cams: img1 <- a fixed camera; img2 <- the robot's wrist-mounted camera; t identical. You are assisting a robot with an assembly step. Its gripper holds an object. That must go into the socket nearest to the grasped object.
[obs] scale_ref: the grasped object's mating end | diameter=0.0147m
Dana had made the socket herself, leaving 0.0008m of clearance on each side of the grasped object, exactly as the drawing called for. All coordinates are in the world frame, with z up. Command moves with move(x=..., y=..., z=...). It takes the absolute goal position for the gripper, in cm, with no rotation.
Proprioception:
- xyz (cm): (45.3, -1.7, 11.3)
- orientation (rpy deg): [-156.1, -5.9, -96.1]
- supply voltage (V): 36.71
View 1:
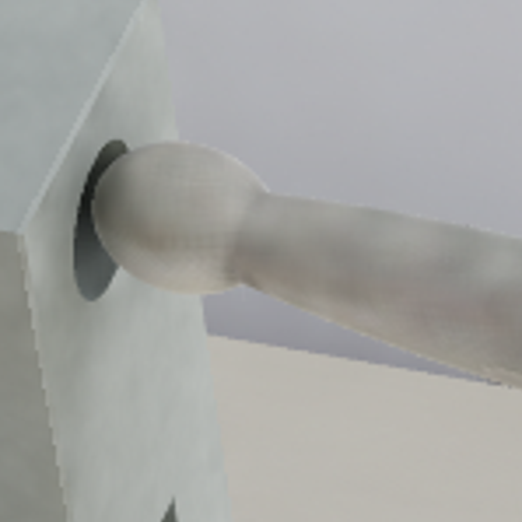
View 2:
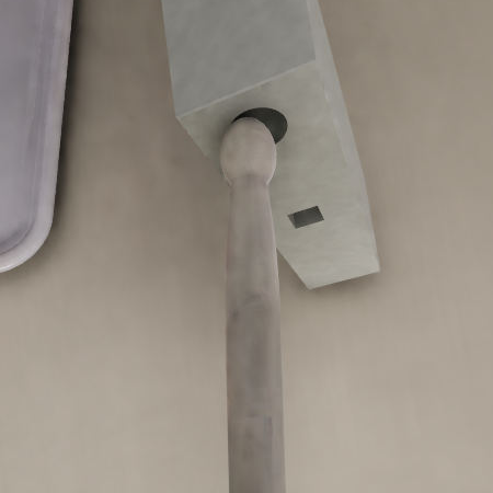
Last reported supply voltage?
36.71 V
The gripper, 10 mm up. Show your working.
Now at (45.3, -1.7, 11.3)
Move by (0.0, 0.0, 1.0)
x: 45.3 + 0.0 = 45.3
y: -1.7 + 0.0 = -1.7
z: 11.3 + 1.0 = 12.3
Answer: move(x=45.3, y=-1.7, z=12.3)
